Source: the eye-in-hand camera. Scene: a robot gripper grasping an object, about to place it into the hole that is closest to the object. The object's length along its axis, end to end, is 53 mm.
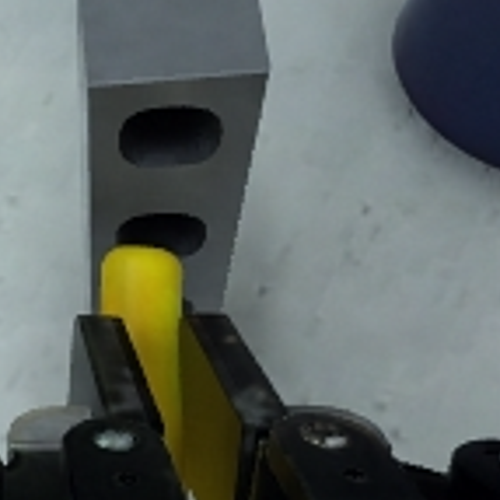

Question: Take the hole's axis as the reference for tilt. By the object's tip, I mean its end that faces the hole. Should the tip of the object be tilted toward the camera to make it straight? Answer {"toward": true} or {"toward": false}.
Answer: {"toward": false}

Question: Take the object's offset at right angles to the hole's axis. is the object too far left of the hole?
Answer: yes

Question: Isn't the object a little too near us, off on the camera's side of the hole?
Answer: Yes

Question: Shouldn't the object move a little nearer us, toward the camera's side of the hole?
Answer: No

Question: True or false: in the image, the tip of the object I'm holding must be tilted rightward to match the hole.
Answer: False

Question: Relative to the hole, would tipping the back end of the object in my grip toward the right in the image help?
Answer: Yes
